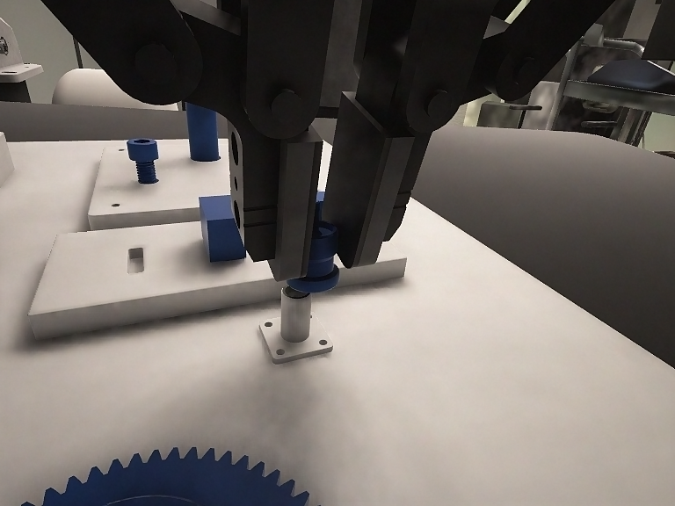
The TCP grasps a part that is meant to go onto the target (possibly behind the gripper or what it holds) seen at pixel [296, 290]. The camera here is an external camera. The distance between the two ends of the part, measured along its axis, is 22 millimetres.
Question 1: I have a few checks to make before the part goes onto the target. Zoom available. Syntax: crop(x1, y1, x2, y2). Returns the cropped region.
crop(260, 210, 380, 330)
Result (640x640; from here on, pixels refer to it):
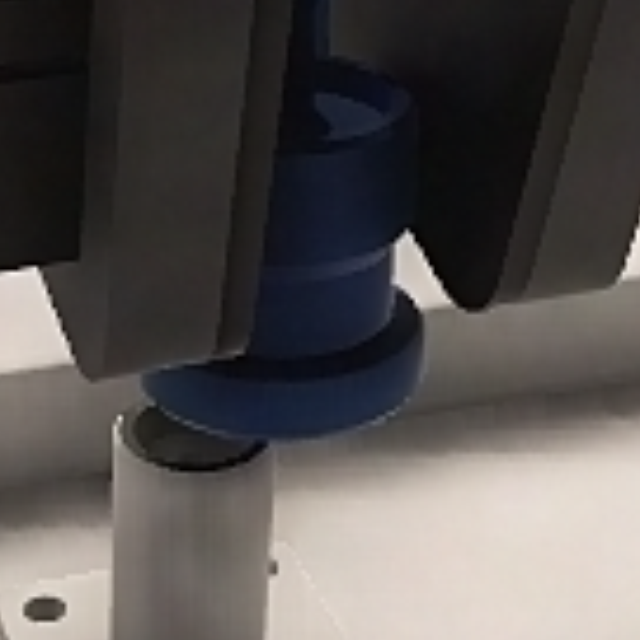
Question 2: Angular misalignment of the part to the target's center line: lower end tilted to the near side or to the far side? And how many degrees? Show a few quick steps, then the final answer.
If it were straight, the part would be seen about 58° from end-on
It's seen about 62° from end-on
Its top leans 62 - 58 = 4° to the far side, so its lower end points to the near side
Final answer: near side, 4°
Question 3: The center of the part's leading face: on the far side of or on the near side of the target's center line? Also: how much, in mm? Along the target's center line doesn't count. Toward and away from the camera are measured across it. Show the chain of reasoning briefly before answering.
Lower end at (281, 374), target at (195, 429)
Gap along the axis ≈ 2.6 mm
Pushed straight on, it lands at (278, 416)
Its miss has a component of 15.6 px to the far side
Scale that way ≈ 10.78 px/mm
Offset = 15.6 / 10.78 = 1.4 mm
Final answer: far side, 1.4 mm
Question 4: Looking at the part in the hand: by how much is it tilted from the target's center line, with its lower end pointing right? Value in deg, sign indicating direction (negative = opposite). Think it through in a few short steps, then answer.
Lower end at (281, 374)
10 mm back along its center line: (280, 195)
If it were straight, that would be at (291, 201)
The difference has a component of 10.4 px left
At about 20.56 px/mm, that's 10.4 / 20.56 = 0.5 mm
Its top leans asin(0.5 / 10) = 3° that way, so its lower end points right
Final answer: 3
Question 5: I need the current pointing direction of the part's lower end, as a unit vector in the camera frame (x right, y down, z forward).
[-0.02, 0.91, 0.41]
